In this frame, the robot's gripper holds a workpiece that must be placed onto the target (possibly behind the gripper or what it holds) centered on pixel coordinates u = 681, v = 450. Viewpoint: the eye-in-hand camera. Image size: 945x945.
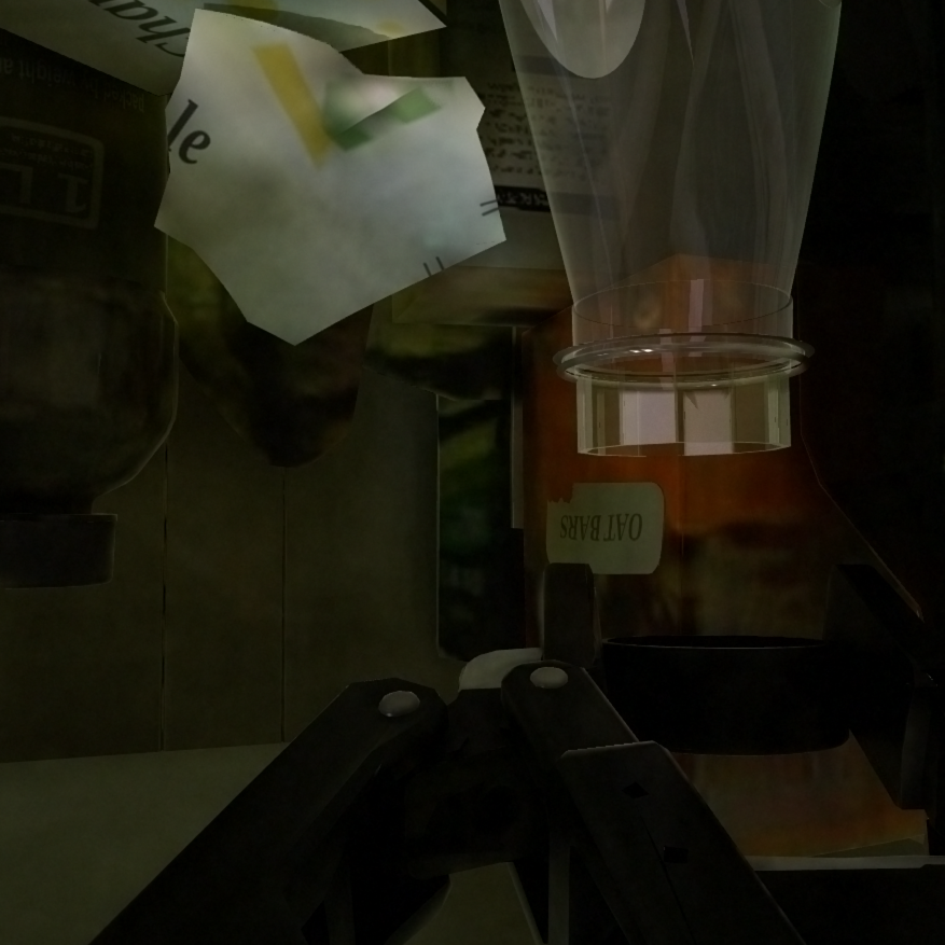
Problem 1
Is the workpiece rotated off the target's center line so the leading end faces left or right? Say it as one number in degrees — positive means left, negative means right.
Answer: 2
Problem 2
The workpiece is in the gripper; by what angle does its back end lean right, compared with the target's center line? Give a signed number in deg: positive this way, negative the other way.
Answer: 2
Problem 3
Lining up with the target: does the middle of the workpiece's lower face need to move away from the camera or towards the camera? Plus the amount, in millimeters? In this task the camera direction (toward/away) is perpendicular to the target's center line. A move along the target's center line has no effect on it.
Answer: Unclear from this view: probably between 11.0 mm towards and 0.0 mm. I'd look again from closer, or from another side.
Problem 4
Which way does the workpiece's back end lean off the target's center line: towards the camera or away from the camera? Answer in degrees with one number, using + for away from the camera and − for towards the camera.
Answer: -3
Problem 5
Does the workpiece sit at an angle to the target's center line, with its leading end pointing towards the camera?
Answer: no
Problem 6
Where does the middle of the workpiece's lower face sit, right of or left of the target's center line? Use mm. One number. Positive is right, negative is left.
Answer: 5.0
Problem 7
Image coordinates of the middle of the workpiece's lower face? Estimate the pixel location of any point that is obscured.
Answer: [715, 639]
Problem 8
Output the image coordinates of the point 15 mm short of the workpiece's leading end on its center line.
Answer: [718, 734]
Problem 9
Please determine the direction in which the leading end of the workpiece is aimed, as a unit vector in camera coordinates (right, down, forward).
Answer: [-0.02, -0.99, 0.11]
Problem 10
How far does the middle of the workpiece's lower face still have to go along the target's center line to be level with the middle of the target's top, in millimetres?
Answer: 30.2 mm
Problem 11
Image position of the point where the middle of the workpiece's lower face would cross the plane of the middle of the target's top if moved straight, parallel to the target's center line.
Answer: [712, 452]
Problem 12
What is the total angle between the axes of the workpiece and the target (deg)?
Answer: 3 degrees
